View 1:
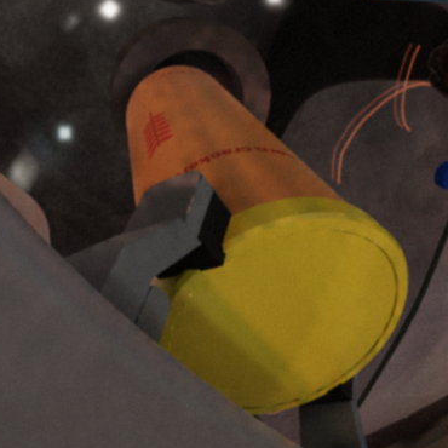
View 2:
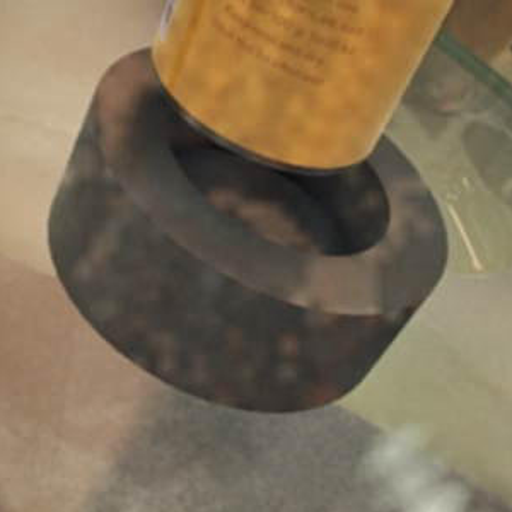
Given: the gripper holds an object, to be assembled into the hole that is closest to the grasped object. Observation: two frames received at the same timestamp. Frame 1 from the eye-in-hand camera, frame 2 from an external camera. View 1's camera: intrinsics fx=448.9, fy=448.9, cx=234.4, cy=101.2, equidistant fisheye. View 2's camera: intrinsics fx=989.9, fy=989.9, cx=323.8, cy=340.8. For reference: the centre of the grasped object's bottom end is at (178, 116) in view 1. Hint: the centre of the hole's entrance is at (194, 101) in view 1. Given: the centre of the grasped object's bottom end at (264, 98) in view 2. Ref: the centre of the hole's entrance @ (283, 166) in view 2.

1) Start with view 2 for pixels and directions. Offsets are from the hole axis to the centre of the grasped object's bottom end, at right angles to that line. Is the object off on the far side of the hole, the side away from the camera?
Yes

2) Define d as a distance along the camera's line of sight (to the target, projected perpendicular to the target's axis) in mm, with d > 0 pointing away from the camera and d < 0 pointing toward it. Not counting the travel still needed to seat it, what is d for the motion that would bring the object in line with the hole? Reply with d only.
-5.9

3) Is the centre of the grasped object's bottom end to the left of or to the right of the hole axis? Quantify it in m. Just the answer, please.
left, 0.0138 m

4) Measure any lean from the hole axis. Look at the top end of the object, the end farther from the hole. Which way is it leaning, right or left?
Left

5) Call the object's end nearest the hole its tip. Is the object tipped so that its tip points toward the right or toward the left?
Its tip points toward the right.

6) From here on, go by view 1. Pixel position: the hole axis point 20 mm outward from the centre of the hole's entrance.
(201, 108)

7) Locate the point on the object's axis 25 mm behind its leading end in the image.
(183, 127)

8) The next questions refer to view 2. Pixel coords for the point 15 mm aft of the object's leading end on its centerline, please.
(284, 53)

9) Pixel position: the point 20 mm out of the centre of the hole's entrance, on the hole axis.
(313, 112)

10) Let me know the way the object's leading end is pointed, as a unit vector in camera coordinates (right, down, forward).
[-0.40, 0.67, 0.62]

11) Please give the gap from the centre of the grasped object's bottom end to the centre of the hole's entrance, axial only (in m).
0.0129 m

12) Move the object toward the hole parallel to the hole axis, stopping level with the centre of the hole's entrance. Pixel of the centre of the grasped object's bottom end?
(246, 133)

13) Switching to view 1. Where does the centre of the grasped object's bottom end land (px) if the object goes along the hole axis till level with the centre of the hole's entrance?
(174, 111)
